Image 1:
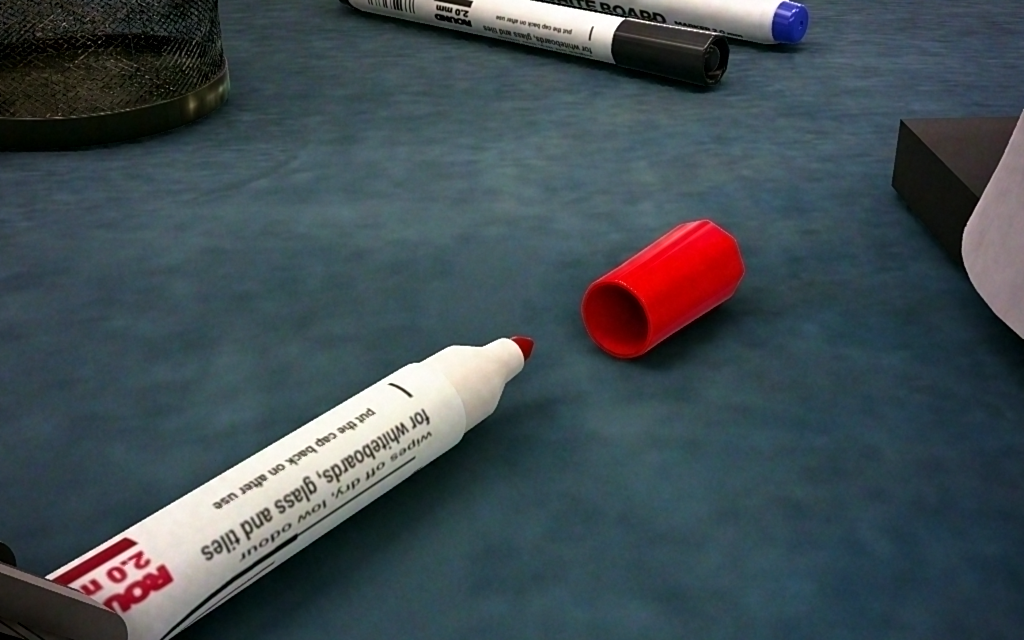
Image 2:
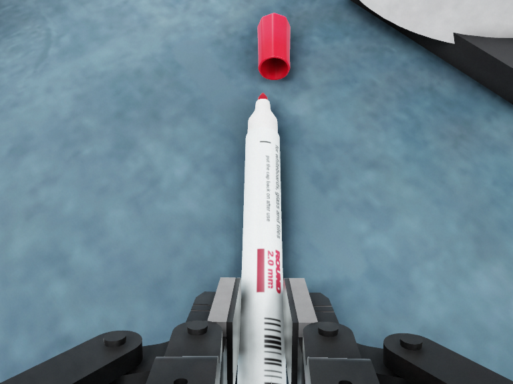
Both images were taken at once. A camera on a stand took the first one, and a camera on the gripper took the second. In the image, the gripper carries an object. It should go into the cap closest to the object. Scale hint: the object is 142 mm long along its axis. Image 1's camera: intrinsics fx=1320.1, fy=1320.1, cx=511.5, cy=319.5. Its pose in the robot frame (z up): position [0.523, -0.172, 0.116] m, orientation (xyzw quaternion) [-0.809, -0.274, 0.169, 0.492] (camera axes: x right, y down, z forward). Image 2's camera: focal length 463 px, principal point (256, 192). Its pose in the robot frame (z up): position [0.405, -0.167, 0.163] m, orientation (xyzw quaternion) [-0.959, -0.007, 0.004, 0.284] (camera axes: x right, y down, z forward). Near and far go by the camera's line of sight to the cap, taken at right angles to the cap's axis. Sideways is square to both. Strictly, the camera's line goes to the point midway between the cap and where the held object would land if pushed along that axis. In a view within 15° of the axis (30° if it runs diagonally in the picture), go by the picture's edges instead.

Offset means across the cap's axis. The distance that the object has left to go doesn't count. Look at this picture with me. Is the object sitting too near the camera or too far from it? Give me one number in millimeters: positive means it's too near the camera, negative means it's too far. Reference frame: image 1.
-2.8 mm

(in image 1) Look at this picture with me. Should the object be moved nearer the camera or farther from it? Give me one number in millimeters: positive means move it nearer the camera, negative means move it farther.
+2.8 mm

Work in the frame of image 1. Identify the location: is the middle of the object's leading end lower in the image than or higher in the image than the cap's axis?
Higher

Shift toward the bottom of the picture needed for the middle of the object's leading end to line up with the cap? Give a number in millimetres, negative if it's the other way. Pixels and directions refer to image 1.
+4.8

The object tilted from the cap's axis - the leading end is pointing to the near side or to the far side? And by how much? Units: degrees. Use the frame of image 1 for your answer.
Far side, 0.4 degrees

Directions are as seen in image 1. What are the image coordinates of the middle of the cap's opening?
(616, 319)

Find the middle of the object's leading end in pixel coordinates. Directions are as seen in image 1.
(530, 342)

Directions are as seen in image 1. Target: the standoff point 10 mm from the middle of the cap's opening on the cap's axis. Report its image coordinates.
(584, 340)

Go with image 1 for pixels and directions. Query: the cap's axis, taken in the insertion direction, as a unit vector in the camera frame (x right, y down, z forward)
[0.61, -0.37, 0.70]

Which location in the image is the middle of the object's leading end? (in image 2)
(262, 94)

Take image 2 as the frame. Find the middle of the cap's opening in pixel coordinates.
(274, 68)

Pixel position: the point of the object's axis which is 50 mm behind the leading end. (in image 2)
(262, 184)

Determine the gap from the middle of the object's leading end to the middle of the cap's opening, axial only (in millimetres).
18.5 mm

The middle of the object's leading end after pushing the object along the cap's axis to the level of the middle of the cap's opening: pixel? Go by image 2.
(263, 66)

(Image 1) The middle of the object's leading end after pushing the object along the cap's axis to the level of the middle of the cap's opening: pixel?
(591, 303)
